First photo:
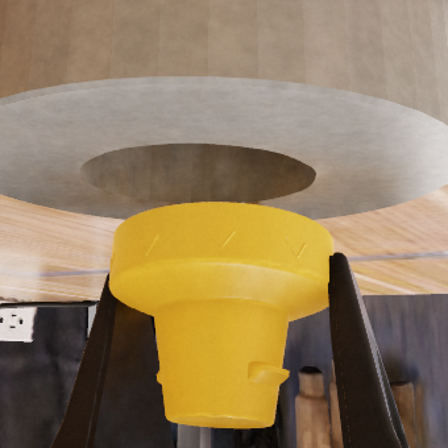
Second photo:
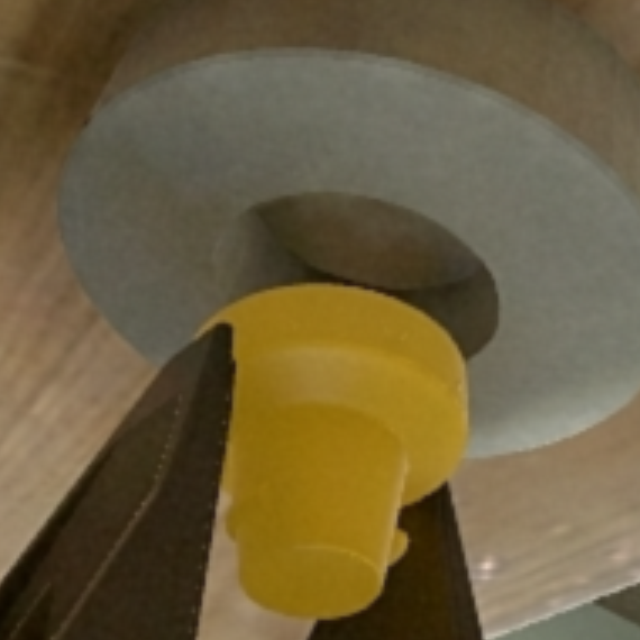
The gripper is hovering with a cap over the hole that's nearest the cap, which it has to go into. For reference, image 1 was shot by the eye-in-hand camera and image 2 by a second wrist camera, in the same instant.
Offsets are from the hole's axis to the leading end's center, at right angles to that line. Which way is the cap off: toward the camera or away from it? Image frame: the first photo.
Away from the camera, 4.3 mm.
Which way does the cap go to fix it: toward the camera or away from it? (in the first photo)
Toward the camera, 4.3 mm.
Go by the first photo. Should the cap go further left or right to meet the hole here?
left
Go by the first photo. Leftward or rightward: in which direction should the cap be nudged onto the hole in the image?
Leftward
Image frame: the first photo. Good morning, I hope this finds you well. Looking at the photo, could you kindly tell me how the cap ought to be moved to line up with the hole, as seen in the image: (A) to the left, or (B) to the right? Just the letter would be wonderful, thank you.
A
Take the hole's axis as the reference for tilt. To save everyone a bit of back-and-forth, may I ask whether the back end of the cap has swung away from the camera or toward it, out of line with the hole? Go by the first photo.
Toward
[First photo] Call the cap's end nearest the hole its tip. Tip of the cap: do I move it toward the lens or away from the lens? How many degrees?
Toward the lens, 10°
